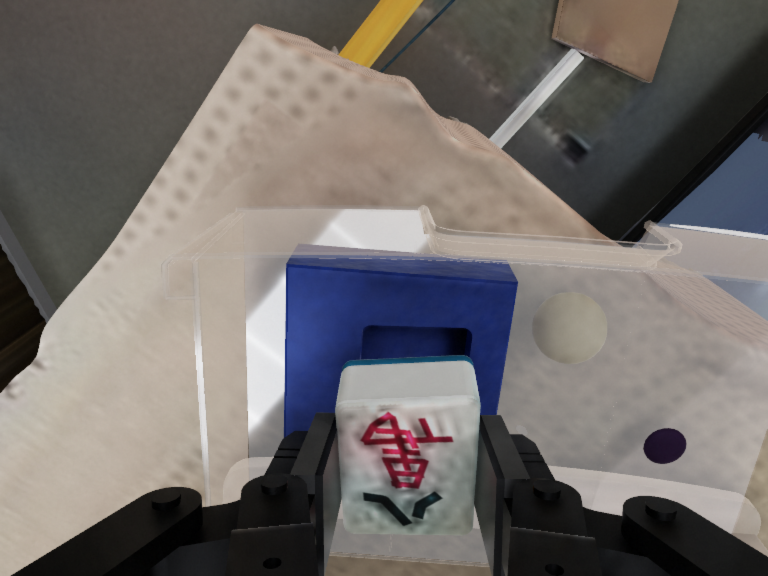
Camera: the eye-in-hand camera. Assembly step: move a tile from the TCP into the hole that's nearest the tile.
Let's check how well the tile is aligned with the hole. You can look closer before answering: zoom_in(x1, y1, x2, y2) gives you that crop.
zoom_in(260, 120, 640, 500)
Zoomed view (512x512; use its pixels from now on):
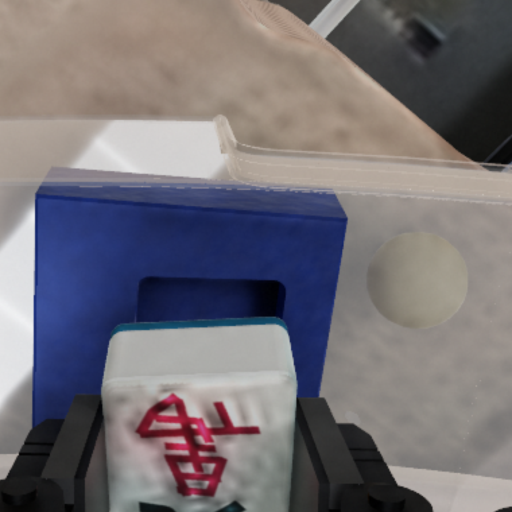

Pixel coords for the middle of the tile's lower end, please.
(198, 406)

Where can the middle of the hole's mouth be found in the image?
(203, 361)

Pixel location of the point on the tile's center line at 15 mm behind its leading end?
(198, 459)

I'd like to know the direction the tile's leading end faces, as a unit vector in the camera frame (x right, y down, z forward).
[0.03, -0.45, 0.89]

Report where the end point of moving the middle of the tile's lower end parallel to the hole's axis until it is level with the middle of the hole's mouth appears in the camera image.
(198, 335)

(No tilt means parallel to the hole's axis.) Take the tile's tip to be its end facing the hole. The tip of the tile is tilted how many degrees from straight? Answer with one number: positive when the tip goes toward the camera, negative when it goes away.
+6°

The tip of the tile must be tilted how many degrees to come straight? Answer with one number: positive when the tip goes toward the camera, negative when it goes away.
-6°

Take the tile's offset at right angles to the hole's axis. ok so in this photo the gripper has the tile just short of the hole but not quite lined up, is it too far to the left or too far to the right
too far to the left

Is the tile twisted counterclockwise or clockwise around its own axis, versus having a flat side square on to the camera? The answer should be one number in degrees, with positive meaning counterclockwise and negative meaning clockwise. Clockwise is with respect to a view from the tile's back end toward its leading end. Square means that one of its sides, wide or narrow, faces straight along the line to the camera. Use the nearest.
0

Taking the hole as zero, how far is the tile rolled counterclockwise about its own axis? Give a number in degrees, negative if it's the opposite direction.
5

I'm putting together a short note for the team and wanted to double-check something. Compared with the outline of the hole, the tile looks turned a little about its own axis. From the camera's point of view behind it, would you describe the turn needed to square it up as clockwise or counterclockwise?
Clockwise

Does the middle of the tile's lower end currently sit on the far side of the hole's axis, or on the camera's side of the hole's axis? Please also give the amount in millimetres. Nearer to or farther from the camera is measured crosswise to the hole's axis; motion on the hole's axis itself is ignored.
Camera's side, 7.1 mm

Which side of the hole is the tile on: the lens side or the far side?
the lens side
